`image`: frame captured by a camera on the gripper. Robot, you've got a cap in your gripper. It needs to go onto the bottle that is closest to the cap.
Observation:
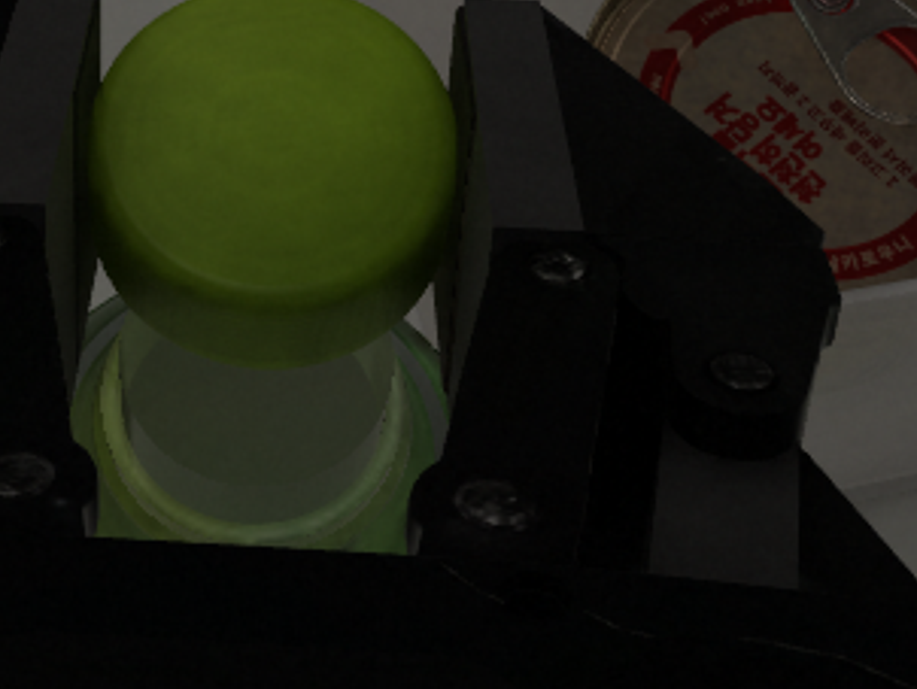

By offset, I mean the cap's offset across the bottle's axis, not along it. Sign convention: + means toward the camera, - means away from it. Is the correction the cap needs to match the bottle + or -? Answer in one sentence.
The correction is +.
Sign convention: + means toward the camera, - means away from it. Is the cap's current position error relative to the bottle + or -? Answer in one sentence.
The error is -.
